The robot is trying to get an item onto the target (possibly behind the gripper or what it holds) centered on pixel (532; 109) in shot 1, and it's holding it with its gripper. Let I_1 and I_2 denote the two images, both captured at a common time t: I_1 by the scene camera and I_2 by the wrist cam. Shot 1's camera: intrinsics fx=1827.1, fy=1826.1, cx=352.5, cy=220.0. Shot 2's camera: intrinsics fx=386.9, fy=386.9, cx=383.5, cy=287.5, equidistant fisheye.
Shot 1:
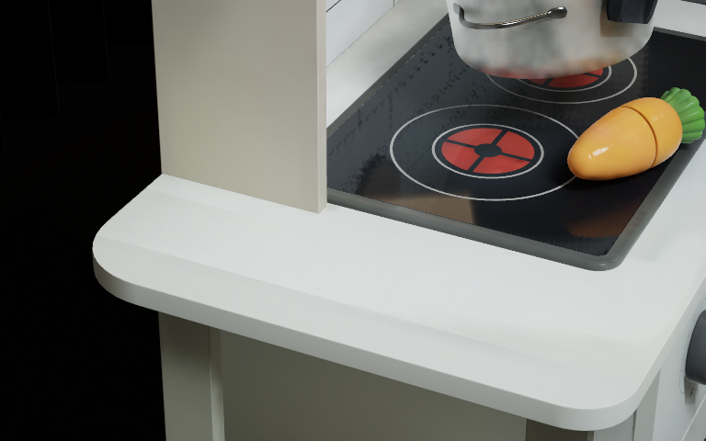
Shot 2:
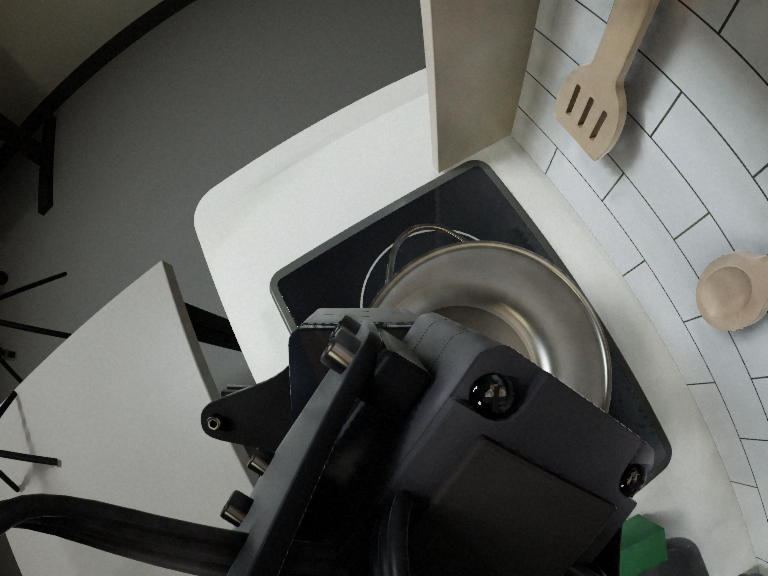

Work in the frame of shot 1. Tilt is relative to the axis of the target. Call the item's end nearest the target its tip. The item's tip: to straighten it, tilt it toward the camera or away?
Away, by 8°.
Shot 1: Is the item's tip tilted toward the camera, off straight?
Yes.
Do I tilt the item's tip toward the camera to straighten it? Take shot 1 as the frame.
No.
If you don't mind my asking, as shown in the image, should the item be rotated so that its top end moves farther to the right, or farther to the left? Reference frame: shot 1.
Its top end should move 9° farther to the right.
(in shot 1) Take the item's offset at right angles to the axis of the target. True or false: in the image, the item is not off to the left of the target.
True
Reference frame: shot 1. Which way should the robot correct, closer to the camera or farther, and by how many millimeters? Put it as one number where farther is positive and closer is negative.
+7 mm
